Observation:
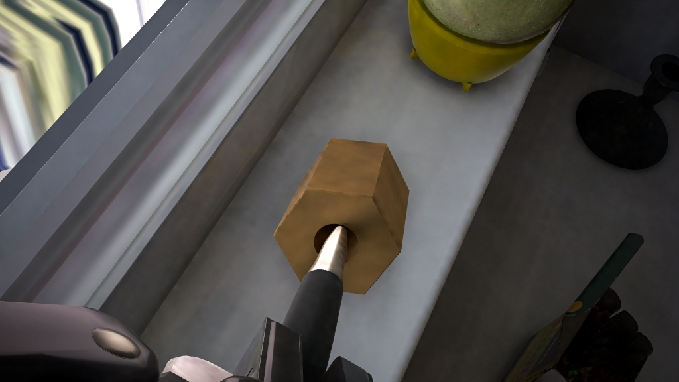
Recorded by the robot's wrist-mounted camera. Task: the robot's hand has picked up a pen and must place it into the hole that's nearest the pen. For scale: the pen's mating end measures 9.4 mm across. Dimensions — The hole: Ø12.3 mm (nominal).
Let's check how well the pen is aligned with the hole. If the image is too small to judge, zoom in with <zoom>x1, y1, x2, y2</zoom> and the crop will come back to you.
<zoom>260, 130, 410, 280</zoom>
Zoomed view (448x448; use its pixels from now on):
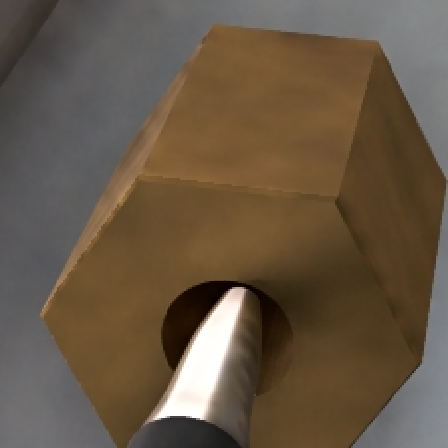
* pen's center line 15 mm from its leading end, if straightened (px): (213, 387)
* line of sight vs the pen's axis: 35°
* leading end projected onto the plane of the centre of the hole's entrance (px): (243, 296)
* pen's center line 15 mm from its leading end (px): (208, 402)
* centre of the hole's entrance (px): (227, 341)
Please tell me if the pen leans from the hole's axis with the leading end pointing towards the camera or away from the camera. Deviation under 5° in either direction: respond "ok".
towards
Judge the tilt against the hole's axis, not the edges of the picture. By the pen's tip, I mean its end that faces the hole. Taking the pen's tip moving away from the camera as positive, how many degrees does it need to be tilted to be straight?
6°
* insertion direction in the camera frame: [0.15, -0.41, 0.90]
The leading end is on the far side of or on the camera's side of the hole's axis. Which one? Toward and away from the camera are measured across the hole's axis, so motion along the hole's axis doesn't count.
camera's side
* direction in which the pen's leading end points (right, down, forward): [0.18, -0.50, 0.85]
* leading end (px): (241, 302)
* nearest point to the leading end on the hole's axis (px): (225, 347)
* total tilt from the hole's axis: 6°
